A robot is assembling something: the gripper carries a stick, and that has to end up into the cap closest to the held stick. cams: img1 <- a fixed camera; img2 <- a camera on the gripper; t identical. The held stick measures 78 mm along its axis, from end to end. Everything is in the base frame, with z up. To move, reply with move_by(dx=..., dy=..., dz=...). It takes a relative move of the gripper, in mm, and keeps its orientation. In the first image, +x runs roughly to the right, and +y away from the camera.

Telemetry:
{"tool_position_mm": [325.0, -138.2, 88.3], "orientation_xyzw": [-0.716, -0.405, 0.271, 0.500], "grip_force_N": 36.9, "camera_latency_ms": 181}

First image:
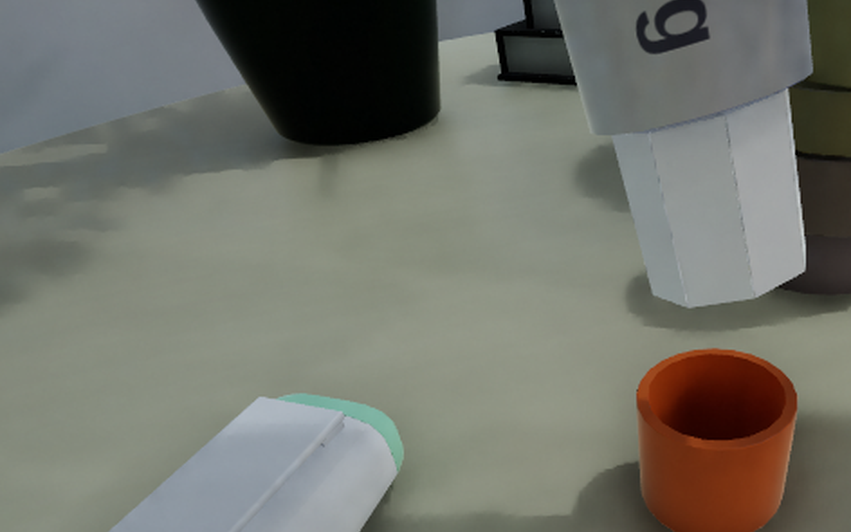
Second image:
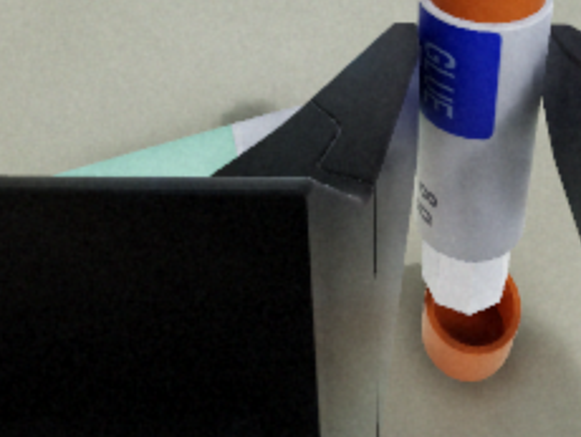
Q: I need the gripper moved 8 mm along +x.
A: move_by(dx=8.0, dy=0.0, dz=0.0)
